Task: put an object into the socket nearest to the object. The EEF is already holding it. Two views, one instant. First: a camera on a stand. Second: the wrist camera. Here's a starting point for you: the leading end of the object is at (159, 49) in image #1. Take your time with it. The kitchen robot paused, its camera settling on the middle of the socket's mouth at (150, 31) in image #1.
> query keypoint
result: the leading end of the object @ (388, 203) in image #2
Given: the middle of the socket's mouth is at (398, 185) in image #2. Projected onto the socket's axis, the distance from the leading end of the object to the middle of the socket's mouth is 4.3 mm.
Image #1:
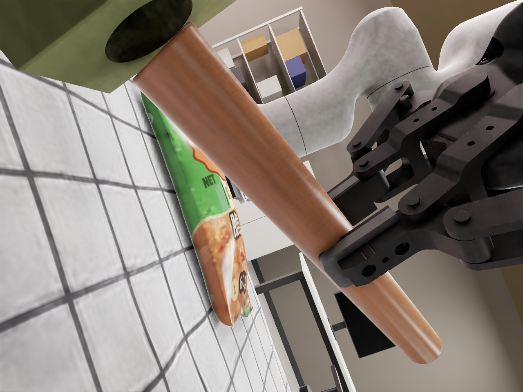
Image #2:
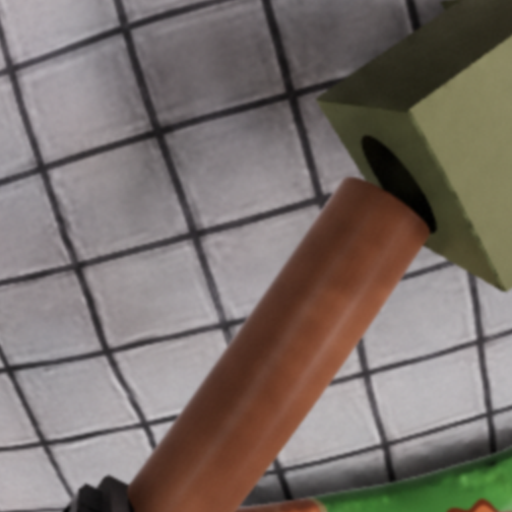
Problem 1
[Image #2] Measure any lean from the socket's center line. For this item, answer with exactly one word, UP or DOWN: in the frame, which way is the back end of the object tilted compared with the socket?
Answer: DOWN
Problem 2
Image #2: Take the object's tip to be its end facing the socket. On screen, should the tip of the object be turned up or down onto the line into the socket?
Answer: down
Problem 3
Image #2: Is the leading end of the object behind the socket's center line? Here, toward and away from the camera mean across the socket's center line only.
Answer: Yes
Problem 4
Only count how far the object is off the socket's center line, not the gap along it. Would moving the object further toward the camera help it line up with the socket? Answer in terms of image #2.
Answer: Yes
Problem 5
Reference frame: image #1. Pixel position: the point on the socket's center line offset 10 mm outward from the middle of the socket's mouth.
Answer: (171, 61)
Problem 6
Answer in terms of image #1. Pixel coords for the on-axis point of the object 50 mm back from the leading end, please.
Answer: (258, 160)
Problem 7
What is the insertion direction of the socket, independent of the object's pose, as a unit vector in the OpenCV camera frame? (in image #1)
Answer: [-0.56, -0.80, -0.21]
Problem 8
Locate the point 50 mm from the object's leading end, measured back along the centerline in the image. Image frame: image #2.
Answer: (274, 370)
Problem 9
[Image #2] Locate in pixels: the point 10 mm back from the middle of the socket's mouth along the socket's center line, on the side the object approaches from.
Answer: (366, 208)
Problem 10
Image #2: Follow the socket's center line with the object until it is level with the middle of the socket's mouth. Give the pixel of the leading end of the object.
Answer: (401, 193)
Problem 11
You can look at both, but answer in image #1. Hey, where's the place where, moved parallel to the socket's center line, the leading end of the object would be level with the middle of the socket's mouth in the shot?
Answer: (150, 36)
